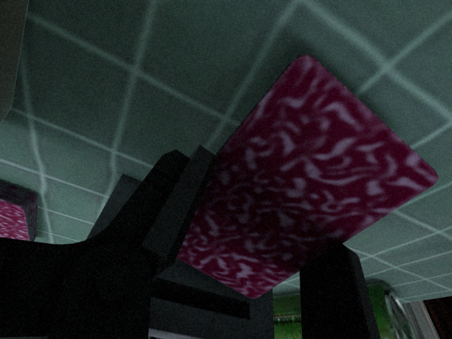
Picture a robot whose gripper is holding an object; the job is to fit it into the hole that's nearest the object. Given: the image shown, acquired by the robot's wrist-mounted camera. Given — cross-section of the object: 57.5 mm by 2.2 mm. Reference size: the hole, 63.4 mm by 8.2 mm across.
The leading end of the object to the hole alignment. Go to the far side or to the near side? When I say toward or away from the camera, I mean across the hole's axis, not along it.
Far side

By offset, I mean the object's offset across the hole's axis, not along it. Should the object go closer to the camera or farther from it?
Farther

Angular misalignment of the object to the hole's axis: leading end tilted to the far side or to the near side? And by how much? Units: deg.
12° to the near side

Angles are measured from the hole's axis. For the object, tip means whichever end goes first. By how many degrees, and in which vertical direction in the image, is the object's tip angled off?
9° down

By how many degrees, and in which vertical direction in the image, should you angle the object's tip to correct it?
9° up

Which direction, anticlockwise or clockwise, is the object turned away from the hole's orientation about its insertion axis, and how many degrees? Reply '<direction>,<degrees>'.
clockwise,10

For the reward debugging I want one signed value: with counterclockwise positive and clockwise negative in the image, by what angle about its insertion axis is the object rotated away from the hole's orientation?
-10°
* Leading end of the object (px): (201, 271)
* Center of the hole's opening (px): (197, 297)
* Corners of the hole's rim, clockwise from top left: (138, 272), (250, 302), (249, 320), (131, 291)
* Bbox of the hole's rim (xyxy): [131, 272, 250, 320]
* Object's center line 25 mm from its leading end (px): (235, 241)
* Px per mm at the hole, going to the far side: 1.9
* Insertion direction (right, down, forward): [-0.52, 0.55, 0.66]
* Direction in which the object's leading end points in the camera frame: [-0.59, 0.67, 0.45]
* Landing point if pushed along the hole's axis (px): (185, 280)
